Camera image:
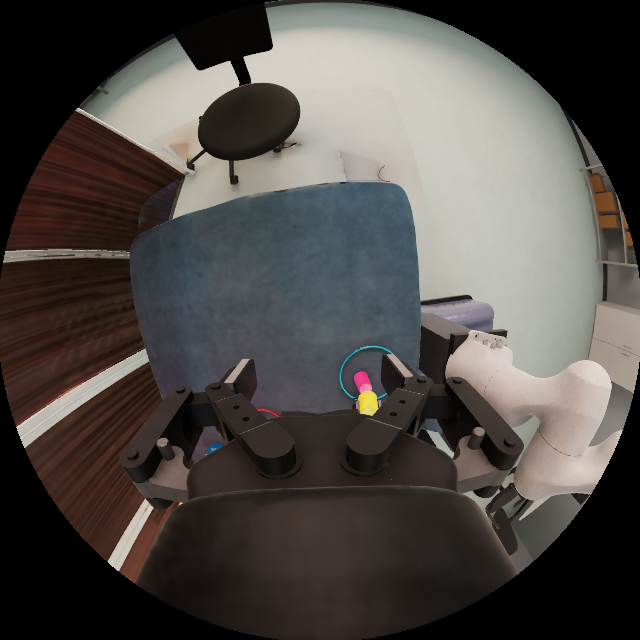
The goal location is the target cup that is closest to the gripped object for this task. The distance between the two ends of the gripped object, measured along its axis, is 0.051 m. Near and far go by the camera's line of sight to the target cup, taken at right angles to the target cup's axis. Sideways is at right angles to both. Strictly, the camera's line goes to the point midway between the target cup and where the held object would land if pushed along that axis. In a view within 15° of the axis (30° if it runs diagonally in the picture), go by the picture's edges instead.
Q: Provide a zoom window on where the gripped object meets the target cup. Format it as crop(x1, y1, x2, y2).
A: crop(310, 340, 410, 440)
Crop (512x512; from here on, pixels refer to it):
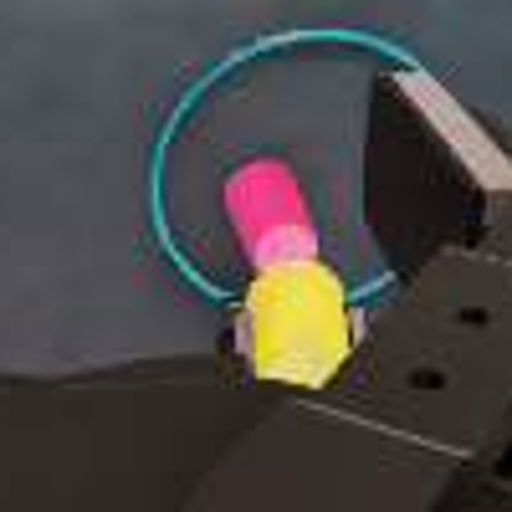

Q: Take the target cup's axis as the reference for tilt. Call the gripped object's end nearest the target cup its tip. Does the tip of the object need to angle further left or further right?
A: Further left

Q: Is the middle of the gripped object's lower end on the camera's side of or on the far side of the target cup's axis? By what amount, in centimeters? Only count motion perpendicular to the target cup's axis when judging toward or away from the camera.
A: Can't tell exactly from this view: somewhere between 0.40 cm to the camera's side and 0.70 cm to the far side. A closer look or another angle would help.

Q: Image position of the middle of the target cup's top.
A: (285, 253)

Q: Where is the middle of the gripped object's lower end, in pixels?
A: (295, 300)

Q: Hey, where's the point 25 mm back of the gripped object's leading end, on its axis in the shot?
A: (298, 336)

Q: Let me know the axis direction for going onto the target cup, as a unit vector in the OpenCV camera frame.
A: [-0.02, -0.21, 0.98]

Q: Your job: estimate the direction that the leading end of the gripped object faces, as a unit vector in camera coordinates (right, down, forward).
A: [0.13, -0.22, 0.97]

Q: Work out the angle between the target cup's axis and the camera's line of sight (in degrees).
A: 33

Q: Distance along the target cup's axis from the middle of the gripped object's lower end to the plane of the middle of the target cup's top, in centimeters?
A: Unclear at this size: roughly 2.10 to 7.00 cm. A closer look would settle it.

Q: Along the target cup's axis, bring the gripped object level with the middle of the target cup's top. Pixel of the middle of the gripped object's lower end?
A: (278, 258)

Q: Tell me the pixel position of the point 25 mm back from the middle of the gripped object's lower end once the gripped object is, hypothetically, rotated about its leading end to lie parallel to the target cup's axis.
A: (308, 335)
